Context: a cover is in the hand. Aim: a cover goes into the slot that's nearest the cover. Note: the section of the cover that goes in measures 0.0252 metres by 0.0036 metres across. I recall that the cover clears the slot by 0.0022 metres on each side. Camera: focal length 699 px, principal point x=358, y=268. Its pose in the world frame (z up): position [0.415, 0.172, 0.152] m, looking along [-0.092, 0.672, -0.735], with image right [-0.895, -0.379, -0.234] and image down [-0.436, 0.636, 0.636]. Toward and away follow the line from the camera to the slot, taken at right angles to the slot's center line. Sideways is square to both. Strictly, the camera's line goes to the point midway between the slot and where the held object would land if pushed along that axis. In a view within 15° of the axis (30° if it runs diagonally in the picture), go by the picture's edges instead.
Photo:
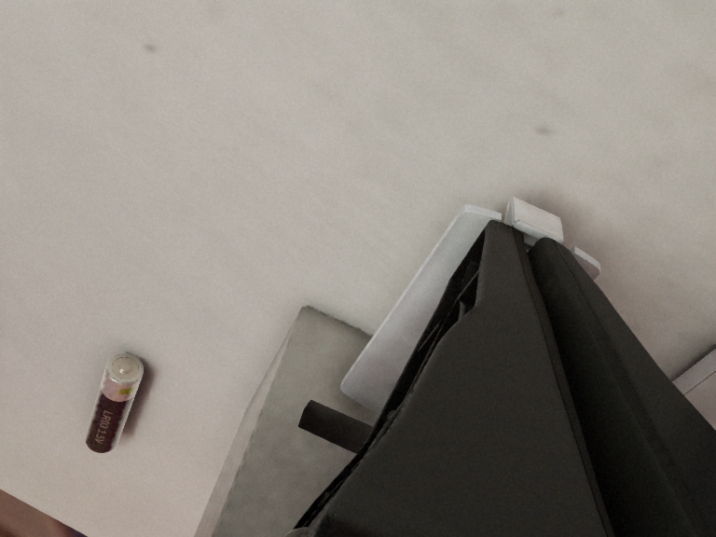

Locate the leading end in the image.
x=387, y=412
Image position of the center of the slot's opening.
x=364, y=440
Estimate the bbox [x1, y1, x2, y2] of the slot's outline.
[297, 398, 428, 482]
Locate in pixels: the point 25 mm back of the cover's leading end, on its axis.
x=436, y=353
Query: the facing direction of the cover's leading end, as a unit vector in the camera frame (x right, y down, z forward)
[-0.36, 0.61, 0.71]
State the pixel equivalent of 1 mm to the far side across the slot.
3.8
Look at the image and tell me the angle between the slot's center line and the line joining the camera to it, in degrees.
36.8
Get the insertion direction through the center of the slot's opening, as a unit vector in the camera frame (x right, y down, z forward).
[-0.38, 0.64, 0.67]
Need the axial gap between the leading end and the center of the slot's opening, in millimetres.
2.1
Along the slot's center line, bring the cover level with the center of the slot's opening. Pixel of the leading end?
x=383, y=416
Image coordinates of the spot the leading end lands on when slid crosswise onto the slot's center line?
x=368, y=435
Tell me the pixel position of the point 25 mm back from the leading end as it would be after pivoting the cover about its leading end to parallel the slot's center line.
x=438, y=349
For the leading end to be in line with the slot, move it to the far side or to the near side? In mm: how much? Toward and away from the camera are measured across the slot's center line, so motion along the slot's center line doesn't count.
8.2 mm to the near side
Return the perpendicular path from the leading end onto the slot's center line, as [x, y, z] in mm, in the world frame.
[2.7, 0.0, 7.7]
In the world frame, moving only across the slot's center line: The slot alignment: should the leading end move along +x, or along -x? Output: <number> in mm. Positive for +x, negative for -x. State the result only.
2.7
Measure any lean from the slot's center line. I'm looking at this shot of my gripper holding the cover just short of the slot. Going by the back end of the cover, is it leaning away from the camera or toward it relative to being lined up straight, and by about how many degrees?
Toward the camera, 2.9°
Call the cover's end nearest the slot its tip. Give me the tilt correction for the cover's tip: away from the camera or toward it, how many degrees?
Toward the camera, 2.9°
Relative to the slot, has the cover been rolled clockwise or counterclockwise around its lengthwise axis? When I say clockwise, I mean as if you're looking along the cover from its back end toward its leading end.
Counterclockwise
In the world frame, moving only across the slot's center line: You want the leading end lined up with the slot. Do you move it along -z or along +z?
+z
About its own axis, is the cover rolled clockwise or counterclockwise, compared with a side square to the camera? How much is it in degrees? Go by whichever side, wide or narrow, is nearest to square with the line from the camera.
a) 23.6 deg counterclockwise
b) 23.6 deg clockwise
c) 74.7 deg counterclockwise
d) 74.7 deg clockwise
a
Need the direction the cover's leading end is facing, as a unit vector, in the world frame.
[-0.01, 1.00, -0.05]
